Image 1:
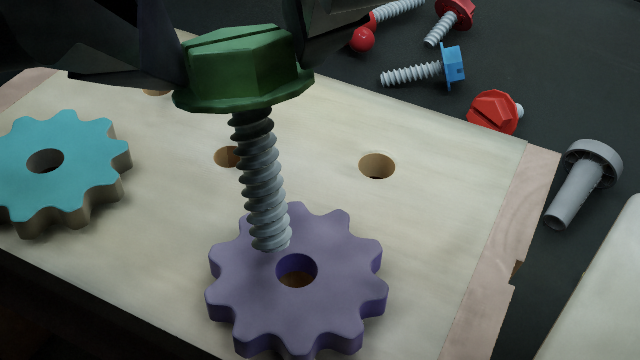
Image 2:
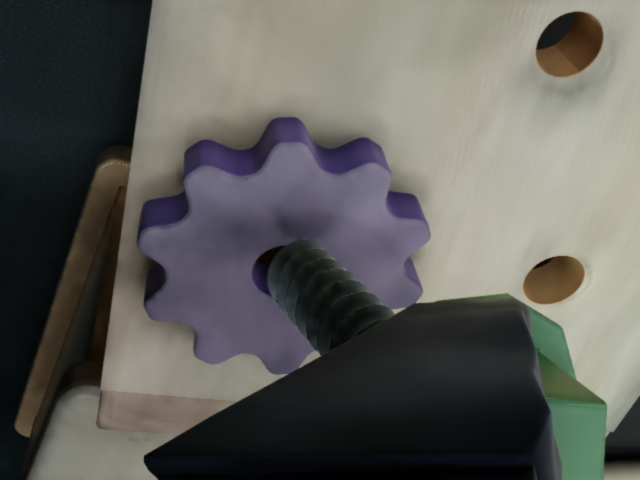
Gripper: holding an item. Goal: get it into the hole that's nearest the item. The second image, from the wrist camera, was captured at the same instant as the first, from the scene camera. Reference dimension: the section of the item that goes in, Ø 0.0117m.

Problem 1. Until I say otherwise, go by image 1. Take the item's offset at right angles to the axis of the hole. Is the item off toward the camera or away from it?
away
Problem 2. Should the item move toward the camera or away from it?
toward
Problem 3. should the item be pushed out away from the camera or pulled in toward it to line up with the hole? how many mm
pulled in toward the camera, 3.3 mm
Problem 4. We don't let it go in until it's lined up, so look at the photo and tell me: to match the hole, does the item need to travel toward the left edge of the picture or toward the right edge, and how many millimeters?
Toward the right edge, 6.8 mm
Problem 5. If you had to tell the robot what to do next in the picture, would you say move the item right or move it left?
I'd say move it right.
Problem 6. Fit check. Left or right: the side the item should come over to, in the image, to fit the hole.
Right
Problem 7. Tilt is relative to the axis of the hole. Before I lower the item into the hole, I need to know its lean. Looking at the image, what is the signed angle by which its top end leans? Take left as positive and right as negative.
7°
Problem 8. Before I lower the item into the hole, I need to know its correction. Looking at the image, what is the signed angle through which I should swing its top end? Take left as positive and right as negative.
-7°
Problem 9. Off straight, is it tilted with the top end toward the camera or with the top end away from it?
Top away
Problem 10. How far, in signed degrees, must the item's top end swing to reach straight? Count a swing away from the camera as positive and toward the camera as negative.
-20°
